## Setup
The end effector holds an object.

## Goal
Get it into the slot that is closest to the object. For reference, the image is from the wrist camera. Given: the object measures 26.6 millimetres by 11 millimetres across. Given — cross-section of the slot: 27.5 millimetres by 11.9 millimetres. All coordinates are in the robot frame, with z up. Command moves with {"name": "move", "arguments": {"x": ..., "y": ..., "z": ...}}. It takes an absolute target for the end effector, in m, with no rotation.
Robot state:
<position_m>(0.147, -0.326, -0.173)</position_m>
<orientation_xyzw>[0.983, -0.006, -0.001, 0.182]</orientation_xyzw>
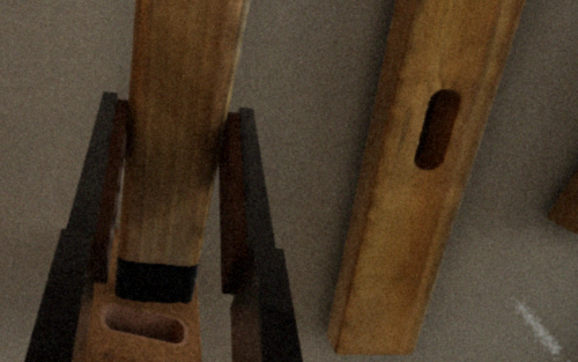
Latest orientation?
[0.983, -0.006, -0.001, 0.182]
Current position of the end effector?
(0.147, -0.326, -0.173)
